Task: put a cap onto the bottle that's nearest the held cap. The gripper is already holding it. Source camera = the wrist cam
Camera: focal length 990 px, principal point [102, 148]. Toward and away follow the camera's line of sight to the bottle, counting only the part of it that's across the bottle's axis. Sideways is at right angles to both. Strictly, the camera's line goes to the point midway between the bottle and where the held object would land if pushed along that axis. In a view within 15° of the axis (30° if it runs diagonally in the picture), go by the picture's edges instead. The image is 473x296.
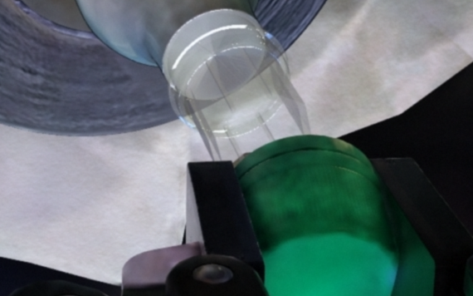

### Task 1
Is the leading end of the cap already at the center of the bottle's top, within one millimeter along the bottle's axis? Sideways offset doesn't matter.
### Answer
no
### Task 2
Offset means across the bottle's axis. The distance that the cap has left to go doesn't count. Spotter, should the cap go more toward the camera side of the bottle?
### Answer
No
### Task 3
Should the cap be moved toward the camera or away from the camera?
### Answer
away from the camera
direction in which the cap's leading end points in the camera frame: [-0.01, -0.67, 0.74]
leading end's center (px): [299, 190]
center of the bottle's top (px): [260, 138]
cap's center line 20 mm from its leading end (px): [319, 282]
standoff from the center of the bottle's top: 25 mm
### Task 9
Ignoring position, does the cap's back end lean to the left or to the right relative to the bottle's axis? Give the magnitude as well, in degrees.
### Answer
left, 12 degrees
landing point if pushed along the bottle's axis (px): [251, 106]
